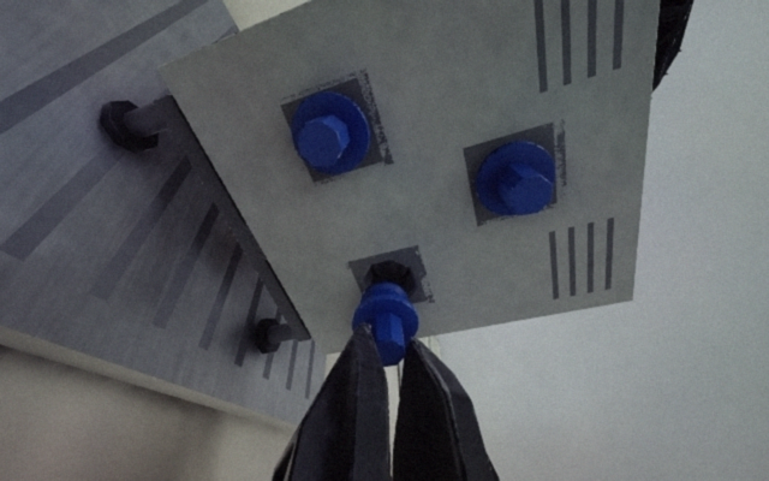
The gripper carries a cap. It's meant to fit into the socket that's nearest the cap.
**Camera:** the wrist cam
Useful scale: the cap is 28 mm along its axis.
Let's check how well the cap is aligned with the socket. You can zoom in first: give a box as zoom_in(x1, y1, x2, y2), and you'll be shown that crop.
zoom_in(320, 230, 490, 400)
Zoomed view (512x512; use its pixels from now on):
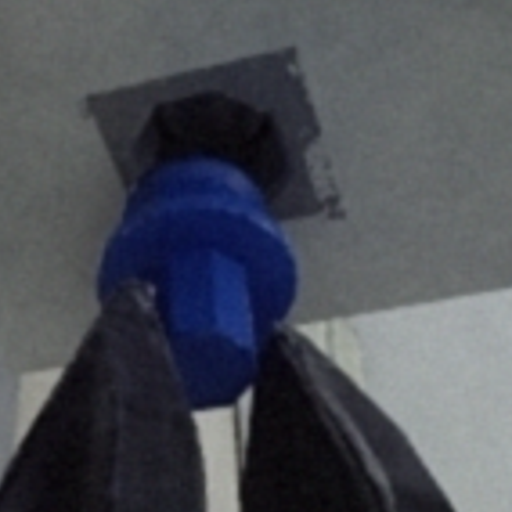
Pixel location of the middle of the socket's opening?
[207, 160]
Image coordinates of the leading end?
[192, 206]
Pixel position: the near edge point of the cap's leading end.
[197, 150]
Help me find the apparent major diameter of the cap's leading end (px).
132
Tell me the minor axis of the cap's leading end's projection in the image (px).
108
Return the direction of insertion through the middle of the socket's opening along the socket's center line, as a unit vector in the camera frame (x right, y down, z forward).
[0.06, -0.48, 0.88]
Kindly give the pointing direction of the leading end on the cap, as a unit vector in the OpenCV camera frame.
[-0.04, -0.43, 0.90]
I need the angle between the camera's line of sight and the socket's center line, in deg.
36.8
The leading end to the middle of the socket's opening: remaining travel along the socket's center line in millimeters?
2 mm
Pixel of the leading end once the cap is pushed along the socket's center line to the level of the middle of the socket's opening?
[194, 194]
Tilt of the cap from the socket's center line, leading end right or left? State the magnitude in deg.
5.2 degrees left
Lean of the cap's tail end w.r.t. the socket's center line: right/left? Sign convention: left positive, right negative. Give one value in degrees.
-5.2
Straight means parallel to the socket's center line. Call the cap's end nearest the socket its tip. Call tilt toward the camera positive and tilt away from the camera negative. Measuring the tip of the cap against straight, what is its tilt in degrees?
-3.6°
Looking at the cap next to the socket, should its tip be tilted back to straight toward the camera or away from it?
Its tip should be tilted back toward the camera.
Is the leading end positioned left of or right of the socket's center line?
left
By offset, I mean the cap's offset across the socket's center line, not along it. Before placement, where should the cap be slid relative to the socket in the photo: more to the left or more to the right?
It should be slid more to the right.
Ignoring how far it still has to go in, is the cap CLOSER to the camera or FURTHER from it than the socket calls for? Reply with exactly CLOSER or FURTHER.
FURTHER
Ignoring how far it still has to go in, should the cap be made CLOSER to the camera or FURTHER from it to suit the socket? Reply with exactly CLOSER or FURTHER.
CLOSER
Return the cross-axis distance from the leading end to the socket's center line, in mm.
6
